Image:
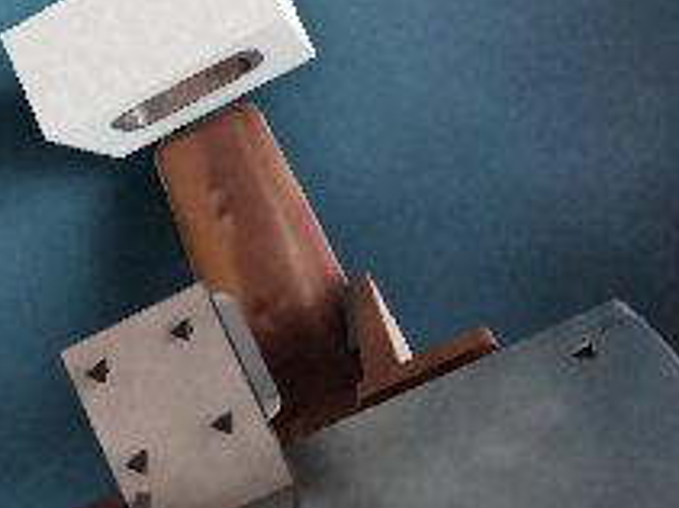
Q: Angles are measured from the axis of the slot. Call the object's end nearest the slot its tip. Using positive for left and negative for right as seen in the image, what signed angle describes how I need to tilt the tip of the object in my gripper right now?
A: 2°

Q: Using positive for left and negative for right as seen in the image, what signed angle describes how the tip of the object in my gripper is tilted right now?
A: -2°

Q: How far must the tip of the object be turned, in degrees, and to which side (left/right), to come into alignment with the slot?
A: 2 degrees, left

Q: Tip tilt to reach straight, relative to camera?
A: 12° toward the camera.

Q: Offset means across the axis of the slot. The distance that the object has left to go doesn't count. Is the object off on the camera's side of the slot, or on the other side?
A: the other side

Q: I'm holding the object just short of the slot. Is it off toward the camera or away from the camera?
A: It's off away from the camera.
